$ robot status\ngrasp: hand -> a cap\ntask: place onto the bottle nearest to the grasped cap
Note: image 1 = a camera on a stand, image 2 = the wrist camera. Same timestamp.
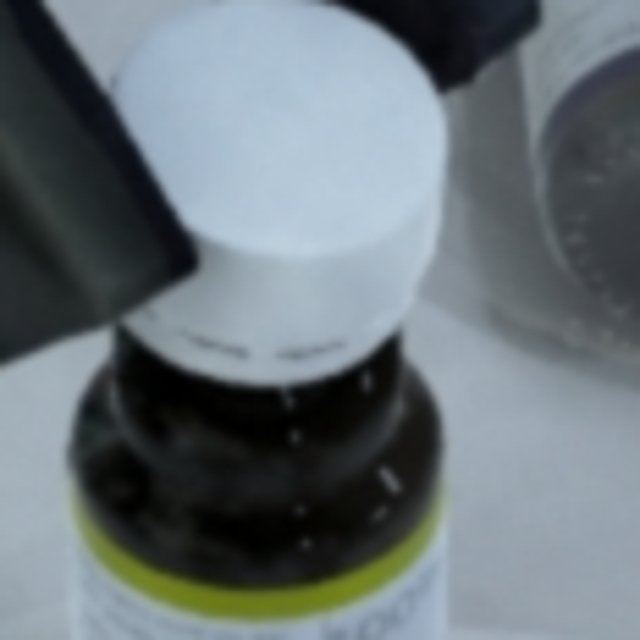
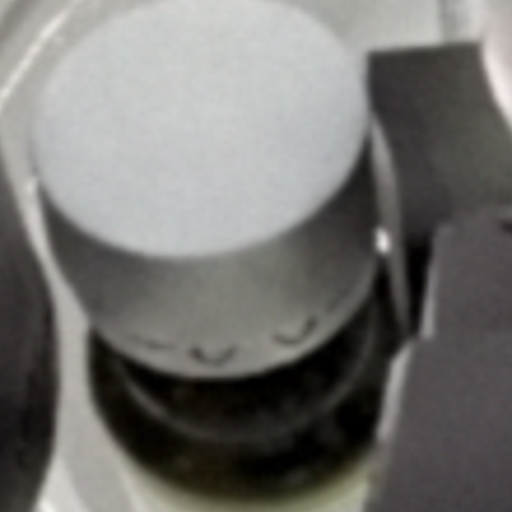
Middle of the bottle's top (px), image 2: (233, 287)
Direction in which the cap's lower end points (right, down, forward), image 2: [0.15, 0.57, 0.81]
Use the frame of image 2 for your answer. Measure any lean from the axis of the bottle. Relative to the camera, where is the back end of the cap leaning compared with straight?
Away from the camera
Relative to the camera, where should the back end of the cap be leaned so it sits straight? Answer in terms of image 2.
Toward the camera
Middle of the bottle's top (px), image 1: (256, 332)
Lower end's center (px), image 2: (224, 247)
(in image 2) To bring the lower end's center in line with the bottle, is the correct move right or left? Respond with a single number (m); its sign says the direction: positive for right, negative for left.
0.000
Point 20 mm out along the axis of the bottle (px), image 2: (196, 150)
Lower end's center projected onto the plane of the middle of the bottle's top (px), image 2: (235, 290)
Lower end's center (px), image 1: (253, 255)
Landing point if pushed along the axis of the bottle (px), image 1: (253, 332)
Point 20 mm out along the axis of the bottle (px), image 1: (256, 100)
